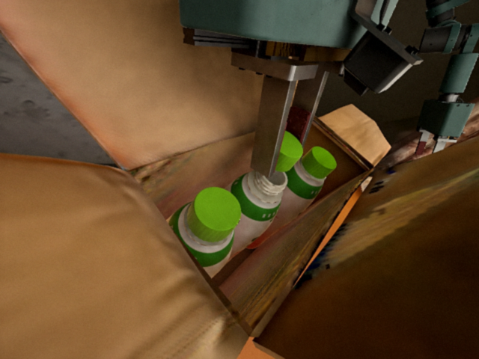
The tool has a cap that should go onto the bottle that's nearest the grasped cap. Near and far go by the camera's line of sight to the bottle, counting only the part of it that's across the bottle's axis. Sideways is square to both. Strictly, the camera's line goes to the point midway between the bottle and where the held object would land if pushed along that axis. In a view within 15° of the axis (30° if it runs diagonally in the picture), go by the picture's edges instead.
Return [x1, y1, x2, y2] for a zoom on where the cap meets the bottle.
[220, 120, 320, 220]
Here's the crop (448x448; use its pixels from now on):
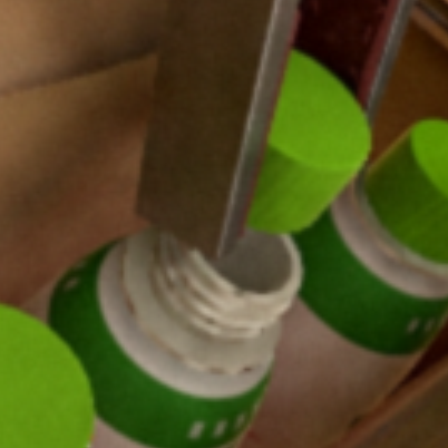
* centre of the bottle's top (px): [243, 246]
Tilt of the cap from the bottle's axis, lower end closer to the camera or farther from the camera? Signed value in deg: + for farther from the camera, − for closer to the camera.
0
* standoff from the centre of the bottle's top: 9.9 mm
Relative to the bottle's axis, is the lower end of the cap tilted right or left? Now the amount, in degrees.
0 degrees
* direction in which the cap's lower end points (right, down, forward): [-0.39, 0.58, 0.72]
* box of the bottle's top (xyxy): [182, 193, 302, 304]
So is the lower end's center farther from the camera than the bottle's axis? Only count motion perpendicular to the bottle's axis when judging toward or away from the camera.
yes
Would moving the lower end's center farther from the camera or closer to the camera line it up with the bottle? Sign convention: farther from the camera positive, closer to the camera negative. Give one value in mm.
-6.3
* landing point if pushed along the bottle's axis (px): [218, 198]
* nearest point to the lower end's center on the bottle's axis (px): [272, 212]
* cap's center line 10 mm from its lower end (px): [275, 125]
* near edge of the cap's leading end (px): [209, 205]
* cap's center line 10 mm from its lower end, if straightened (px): [275, 125]
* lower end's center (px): [245, 164]
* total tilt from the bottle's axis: 0 degrees
